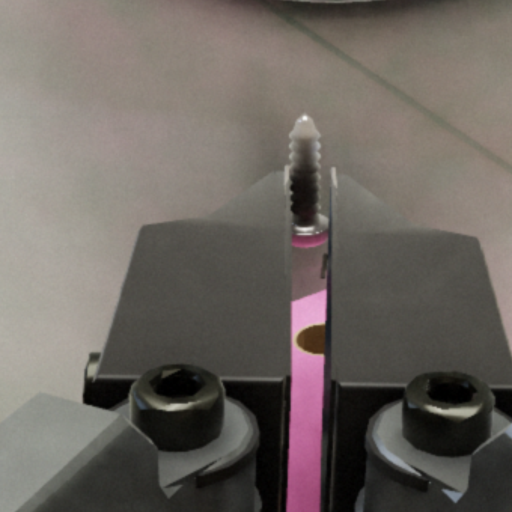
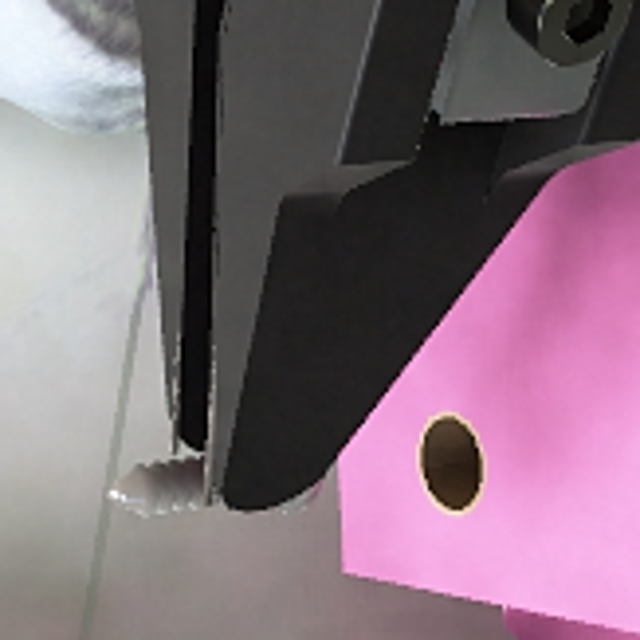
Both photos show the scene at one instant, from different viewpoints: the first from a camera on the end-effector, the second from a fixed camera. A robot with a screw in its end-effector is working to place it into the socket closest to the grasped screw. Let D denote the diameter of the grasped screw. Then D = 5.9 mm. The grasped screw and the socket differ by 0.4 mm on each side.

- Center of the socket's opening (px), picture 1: [324, 339]
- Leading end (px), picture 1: [305, 240]
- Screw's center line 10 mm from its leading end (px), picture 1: [304, 159]
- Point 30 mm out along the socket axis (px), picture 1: [321, 109]
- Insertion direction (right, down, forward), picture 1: [-0.02, 0.92, 0.38]
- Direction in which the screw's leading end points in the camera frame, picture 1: [-0.03, 0.93, 0.38]
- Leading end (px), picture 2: [306, 465]
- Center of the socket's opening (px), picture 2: [451, 463]
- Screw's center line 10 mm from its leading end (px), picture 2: [180, 484]
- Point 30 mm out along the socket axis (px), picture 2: [94, 521]
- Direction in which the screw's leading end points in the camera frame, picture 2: [0.85, -0.14, 0.50]
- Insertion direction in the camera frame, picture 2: [0.85, -0.14, 0.51]
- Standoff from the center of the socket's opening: 15.7 mm
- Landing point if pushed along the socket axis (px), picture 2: [486, 437]
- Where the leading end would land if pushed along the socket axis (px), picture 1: [307, 357]
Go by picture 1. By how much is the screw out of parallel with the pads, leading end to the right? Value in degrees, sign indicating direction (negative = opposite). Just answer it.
3
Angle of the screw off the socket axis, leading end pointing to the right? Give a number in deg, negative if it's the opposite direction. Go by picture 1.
-1
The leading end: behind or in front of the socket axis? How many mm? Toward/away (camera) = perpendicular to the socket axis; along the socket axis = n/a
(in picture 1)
4.1 mm in front
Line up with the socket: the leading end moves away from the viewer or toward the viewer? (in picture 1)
Away
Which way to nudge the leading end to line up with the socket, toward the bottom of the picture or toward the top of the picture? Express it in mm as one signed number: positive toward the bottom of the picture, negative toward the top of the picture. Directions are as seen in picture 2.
1.5
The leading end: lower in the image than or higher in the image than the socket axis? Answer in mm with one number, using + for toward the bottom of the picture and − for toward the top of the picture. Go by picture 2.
-1.5
